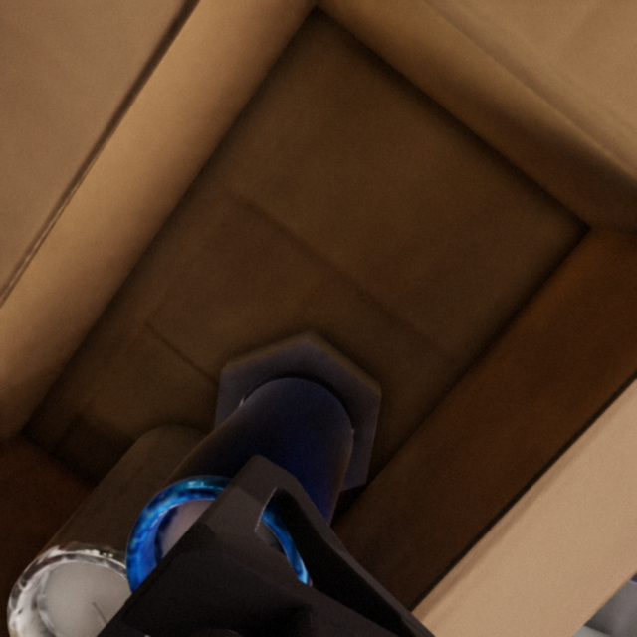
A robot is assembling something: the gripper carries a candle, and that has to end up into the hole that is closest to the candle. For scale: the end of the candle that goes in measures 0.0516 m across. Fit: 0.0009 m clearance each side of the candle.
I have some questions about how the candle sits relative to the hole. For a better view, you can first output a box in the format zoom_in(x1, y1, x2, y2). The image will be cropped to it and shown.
zoom_in(160, 320, 410, 570)
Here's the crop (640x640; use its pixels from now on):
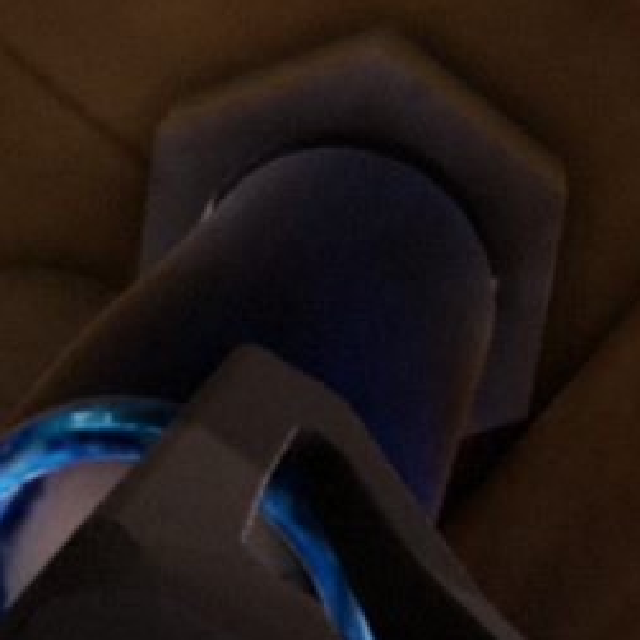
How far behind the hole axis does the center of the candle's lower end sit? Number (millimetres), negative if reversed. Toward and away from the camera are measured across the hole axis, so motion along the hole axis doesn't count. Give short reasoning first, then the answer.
Leading end at x=345, y=291, hole at x=343, y=275
Gap along the axis ≈ 7.6 mm
Pushed straight in, it lands at x=349, y=274
Its miss has a component of 3.5 px toward the viewer
Scale that way ≈ 5.36 px/mm
Offset = 3.5 / 5.36 = 0.7 mm
Answer: -0.7
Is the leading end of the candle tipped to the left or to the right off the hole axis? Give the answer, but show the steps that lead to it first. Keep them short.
Leading end at x=345, y=291
30 mm back along its center line: x=305, y=360
If it were straight, that would be at x=324, y=368
The difference has a component of 20.1 px to the left
At about 6.59 px/mm, that's 20.1 / 6.59 = 3.1 mm
Its rear end leans asin(3.1 / 30) = 6° that way, so its leading end points to the right
Answer: right
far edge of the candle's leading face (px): x=307, y=424
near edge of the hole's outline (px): x=382, y=135
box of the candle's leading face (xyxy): [201, 146, 493, 431]
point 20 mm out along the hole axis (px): x=329, y=322
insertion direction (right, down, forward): [0.07, -0.21, 0.98]
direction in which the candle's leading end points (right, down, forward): [0.16, -0.17, 0.97]
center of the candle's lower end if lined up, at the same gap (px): x=338, y=292
